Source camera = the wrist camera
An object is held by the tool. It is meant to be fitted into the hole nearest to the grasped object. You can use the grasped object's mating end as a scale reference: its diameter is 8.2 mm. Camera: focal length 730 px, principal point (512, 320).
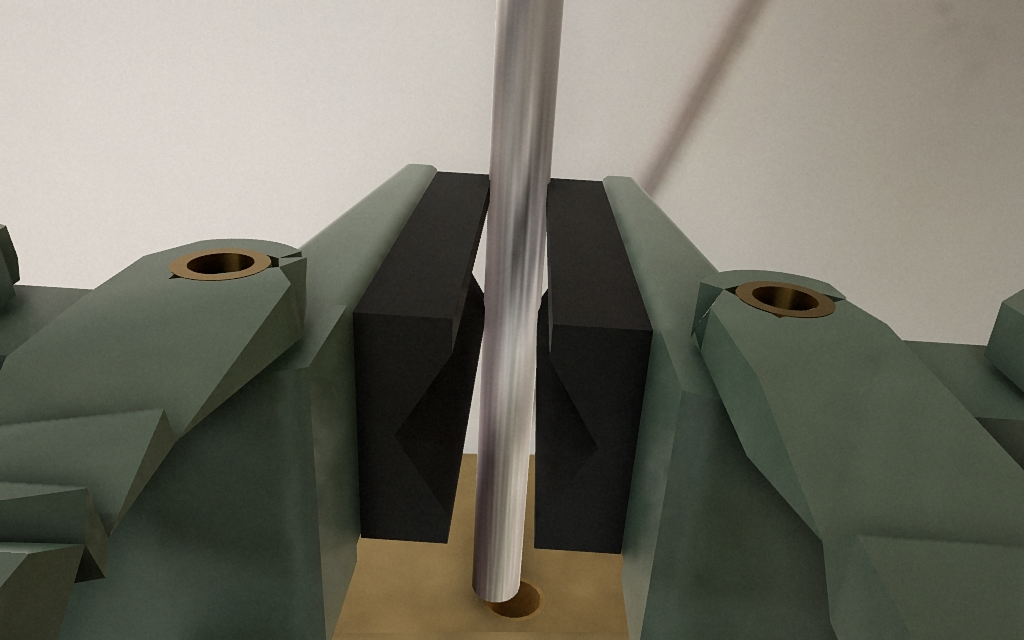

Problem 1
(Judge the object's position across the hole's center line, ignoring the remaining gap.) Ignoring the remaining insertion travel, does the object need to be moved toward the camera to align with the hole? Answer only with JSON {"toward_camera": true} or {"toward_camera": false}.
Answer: {"toward_camera": true}
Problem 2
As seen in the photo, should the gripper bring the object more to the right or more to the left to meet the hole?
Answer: It should bring it more to the right.
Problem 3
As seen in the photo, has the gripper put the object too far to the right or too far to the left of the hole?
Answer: It has put it too far to the left.
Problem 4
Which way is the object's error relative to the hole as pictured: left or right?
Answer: Left
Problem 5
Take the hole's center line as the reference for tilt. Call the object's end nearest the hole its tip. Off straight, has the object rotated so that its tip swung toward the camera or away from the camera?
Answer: Away from the camera
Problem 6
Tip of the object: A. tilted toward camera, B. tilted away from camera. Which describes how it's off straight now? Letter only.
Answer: B
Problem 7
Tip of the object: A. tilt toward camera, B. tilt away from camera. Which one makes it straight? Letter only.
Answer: A
